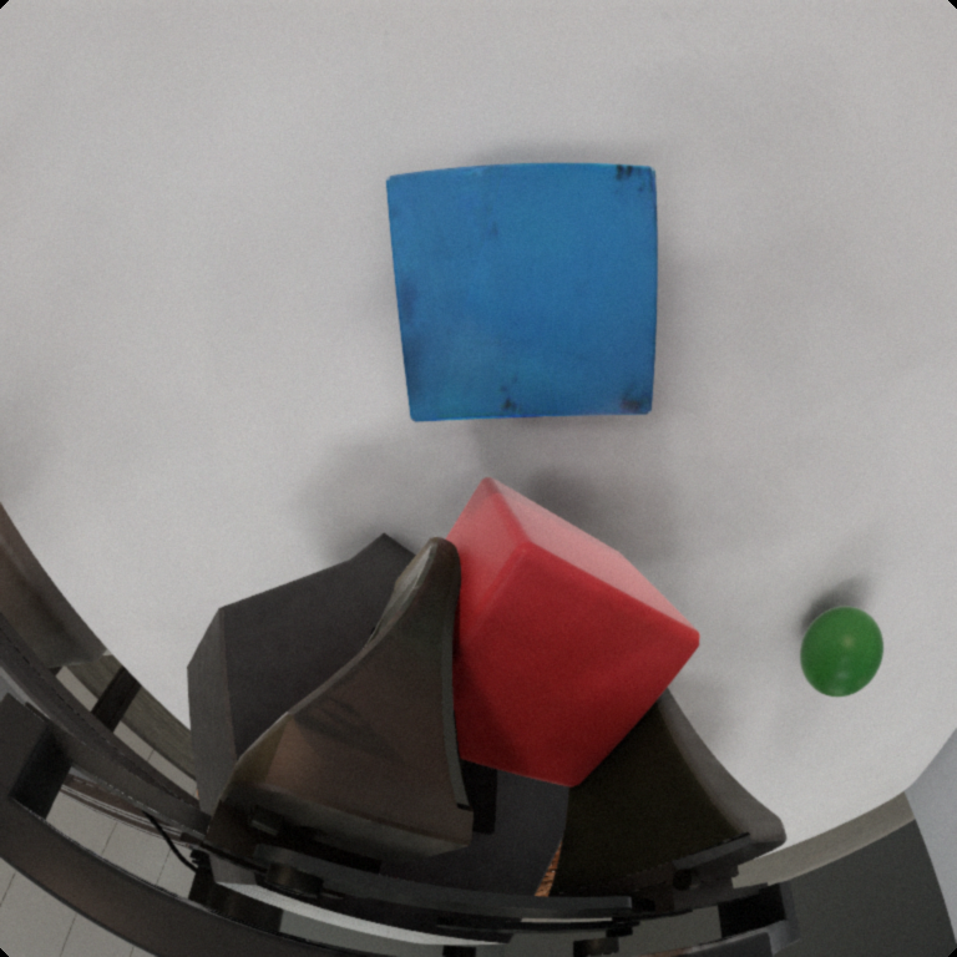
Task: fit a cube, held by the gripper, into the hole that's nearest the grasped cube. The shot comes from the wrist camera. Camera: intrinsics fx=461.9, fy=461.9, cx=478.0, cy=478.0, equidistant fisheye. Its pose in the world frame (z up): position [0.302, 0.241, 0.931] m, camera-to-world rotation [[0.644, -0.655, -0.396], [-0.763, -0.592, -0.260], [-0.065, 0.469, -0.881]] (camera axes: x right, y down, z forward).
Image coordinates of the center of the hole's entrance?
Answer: [430, 731]
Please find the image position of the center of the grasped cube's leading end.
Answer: [477, 701]
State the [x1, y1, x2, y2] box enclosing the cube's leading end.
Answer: [389, 616, 575, 791]
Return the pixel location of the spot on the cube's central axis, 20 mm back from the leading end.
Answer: [520, 647]
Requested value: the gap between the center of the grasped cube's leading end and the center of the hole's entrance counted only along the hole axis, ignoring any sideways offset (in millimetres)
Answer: 19.3
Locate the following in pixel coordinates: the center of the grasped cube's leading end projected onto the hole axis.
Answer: [474, 706]
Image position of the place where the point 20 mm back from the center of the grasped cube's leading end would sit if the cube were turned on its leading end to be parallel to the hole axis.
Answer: [531, 668]
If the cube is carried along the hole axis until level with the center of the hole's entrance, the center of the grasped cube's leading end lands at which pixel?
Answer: [434, 726]
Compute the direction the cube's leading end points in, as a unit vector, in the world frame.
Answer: [-0.94, -0.13, 0.30]
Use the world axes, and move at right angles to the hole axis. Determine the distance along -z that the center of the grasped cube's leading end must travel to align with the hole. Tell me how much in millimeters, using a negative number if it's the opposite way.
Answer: -2.1
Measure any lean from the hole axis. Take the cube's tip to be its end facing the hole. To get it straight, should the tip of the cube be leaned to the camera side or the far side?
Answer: Lean it 8° to the far side.
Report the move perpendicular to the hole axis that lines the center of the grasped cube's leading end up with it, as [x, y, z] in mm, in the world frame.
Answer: [0.0, 1.1, 2.1]
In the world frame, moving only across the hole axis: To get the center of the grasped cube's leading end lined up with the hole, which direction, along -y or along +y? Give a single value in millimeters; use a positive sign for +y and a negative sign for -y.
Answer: 1.1
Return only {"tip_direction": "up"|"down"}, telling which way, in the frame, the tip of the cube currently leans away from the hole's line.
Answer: {"tip_direction": "down"}
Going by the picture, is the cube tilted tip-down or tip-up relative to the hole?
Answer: tip-down
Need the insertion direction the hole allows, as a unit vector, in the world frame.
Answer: [-1.00, 0.00, 0.00]
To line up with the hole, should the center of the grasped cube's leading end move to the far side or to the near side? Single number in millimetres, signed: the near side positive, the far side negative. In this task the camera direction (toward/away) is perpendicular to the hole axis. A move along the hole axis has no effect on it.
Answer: 2.3
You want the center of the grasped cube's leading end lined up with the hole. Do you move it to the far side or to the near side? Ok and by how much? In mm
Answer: 2.3 mm to the near side
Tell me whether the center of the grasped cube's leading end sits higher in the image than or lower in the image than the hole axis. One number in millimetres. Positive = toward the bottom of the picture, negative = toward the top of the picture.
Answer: -0.6
